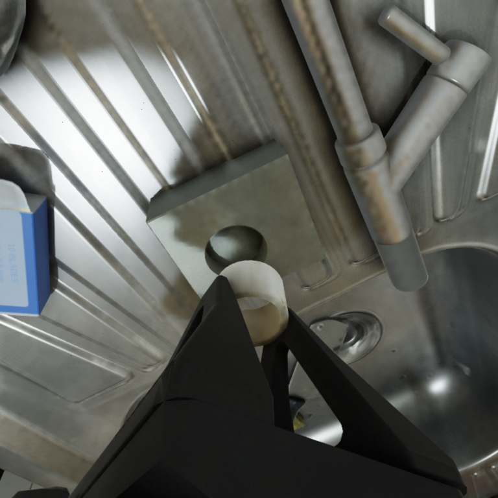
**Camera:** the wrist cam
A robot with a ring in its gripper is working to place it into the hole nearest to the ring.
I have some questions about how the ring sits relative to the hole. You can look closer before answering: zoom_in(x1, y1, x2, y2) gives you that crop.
zoom_in(140, 200, 320, 380)
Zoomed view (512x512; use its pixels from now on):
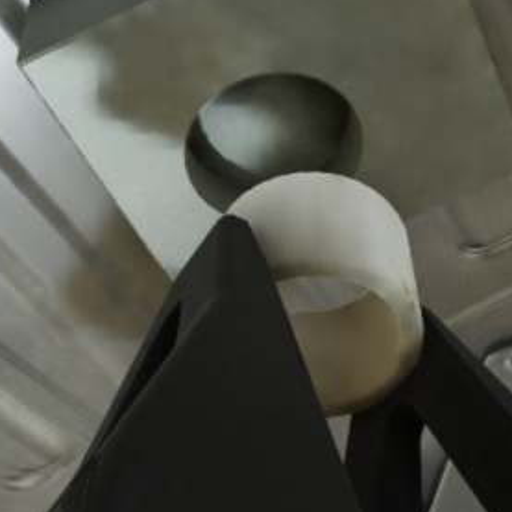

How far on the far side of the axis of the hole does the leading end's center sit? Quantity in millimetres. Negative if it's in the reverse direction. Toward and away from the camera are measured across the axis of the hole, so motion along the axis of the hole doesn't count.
0.5

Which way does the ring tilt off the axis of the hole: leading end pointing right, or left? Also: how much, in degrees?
right, 7 degrees

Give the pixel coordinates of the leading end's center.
(310, 249)

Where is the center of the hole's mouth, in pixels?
(274, 152)

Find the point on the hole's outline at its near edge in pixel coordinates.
(255, 75)

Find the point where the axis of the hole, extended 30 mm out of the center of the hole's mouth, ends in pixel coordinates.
(300, 259)

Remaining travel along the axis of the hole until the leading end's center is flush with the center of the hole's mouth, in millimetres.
27.8 mm

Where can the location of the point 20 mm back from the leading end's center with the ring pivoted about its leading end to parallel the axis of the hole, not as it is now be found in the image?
(333, 342)

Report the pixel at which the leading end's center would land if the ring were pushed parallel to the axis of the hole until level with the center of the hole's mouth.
(285, 151)
